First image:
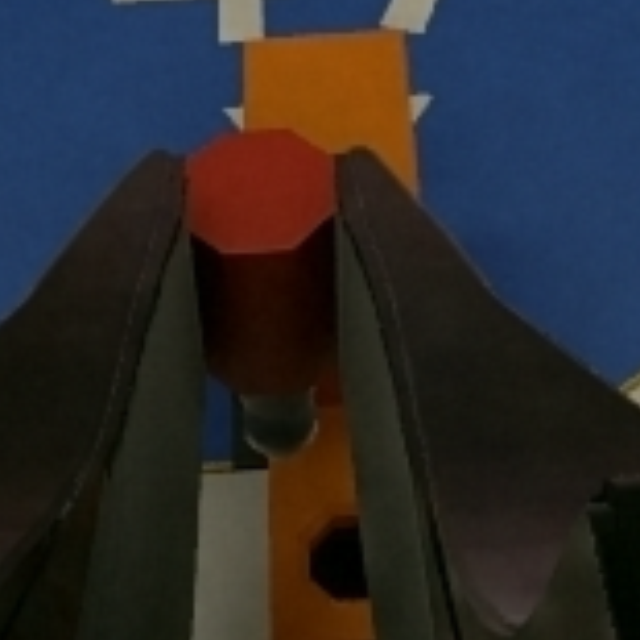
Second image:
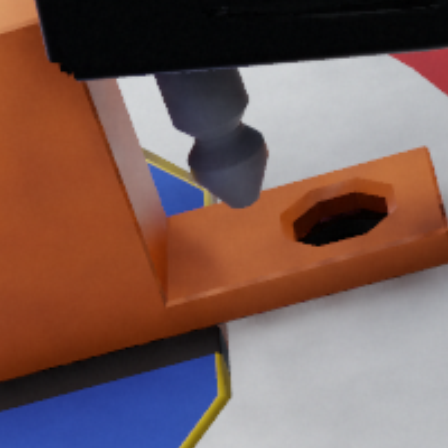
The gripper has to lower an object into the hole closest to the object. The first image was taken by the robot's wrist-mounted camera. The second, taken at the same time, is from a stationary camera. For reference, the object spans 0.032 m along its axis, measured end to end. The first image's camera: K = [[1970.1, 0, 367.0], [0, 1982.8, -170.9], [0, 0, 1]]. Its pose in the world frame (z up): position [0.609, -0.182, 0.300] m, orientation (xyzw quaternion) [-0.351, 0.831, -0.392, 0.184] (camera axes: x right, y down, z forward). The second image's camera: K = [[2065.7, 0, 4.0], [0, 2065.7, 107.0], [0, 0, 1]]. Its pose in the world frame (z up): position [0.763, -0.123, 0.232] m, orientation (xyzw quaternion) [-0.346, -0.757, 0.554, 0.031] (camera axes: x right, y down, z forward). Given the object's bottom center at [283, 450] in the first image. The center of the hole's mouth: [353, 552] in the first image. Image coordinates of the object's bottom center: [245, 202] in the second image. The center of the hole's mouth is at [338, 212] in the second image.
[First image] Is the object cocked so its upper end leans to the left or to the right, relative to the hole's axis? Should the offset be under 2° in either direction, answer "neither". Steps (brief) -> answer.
Bottom at [283, 450]
30 mm back along its center line: [257, 201]
If it were straight, that would be at [260, 208]
The difference has a component of 2.1 px to the left
At about 13.74 px/mm, that's 2.1 / 13.74 = 0.2 mm
Its upper end leans asin(0.2 / 30) = 0° that way
Answer: neither
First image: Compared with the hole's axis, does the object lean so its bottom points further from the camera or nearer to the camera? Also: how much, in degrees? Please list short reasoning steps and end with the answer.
Bottom at [283, 450]
30 mm back along its center line: [257, 201]
If it were straight, that would be at [260, 208]
The difference has a component of 7.3 px further from the camera
At about 10.63 px/mm, that's 7.3 / 10.63 = 0.7 mm
Its upper end leans asin(0.7 / 30) = 1° that way, so its bottom points nearer to the camera
Answer: 1° nearer
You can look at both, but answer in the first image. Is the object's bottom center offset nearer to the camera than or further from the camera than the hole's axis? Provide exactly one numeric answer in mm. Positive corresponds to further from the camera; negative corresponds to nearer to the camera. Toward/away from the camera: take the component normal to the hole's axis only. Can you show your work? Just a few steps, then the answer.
The first image: bottom at [283, 450], hole at [353, 552]
The second image: bottom at [245, 202], hole at [338, 212]
Let g be the gap along the axis, d the offset away from the first image's camera, and s the offset to the right in the first image
s ≈ -5.0 mm
In the first image it looks 8.2 mm out along the axis: 0.52 g + 0.85 d + 0.02 s = 8.2
In the second image it looks 2.8 mm out along the axis: 0.88 g + 0.02 d + 0.48 s = 2.8
Solving: g = 5.8 mm, d = 6.2 mm
Answer: +6.2
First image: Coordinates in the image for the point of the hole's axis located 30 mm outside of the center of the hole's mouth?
[339, 322]
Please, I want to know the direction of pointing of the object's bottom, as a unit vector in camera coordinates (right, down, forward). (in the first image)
[0.04, 0.79, 0.61]
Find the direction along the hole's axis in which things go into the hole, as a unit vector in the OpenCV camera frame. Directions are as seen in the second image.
[0.34, 0.86, 0.38]
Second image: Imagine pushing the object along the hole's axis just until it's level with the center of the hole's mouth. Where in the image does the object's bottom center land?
[267, 266]
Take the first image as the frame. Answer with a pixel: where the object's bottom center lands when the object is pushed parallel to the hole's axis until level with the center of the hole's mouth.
[287, 490]
